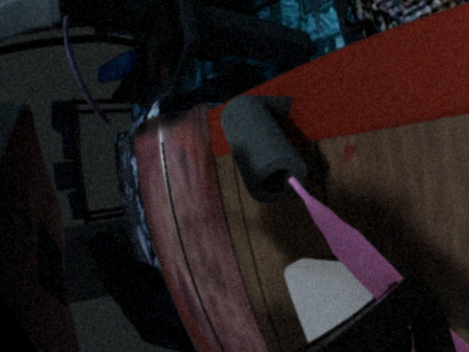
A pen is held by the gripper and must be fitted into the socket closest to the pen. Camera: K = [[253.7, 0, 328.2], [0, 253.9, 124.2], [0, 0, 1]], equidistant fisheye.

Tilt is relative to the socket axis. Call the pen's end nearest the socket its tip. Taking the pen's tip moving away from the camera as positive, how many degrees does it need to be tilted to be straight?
13°

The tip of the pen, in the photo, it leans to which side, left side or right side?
left

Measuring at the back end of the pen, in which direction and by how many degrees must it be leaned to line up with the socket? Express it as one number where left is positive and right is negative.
+7°

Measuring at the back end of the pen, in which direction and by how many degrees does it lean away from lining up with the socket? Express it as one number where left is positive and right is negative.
-7°

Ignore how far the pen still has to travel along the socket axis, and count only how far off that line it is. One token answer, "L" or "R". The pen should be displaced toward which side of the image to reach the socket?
L

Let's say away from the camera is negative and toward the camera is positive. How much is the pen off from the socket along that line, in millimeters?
+3.2 mm

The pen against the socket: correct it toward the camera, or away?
away
